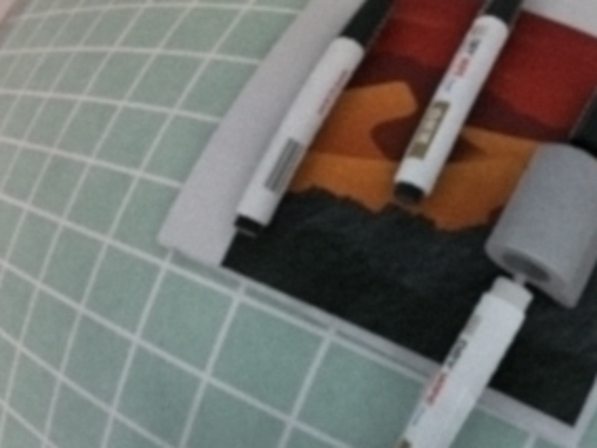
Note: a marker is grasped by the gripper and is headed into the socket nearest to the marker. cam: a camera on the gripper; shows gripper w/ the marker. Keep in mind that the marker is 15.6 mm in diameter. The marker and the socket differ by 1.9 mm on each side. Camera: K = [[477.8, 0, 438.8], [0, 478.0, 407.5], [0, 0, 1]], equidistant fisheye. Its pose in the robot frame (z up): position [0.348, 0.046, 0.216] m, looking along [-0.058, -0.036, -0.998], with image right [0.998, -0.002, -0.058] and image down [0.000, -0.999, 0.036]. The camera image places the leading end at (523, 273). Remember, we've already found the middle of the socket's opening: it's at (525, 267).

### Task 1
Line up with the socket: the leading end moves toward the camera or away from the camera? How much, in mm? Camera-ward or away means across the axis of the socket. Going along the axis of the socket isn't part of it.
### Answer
Hard to tell from this view: probably between 10.0 mm toward and 1.0 mm away. I'd look again from closer, or from another side.
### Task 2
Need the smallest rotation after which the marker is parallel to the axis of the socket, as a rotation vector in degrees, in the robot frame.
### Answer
[-1, 1, 3]
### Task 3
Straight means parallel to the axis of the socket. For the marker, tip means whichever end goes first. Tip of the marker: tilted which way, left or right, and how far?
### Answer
3° to the right
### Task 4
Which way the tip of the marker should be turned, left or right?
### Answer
It should be turned to the left.
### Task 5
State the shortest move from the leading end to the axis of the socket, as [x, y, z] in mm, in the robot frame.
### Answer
[0.0, 0.0, 0.5]
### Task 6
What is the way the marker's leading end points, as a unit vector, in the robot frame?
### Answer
[0.50, 0.86, 0.03]
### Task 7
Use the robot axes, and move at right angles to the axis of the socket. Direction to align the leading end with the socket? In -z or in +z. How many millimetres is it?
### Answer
Unclear from this view: probably between 2.0 mm -z and 10.0 mm +z. A closer look or another angle would help.
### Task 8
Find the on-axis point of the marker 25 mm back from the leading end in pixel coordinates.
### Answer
(487, 334)
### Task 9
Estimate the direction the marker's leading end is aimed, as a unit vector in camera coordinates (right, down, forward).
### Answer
[0.50, -0.86, -0.09]
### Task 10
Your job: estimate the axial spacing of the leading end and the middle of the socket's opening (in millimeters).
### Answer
2.0 mm
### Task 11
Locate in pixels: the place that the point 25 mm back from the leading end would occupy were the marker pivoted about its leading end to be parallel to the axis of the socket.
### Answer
(491, 336)
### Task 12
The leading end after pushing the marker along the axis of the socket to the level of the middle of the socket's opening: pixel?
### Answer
(525, 268)
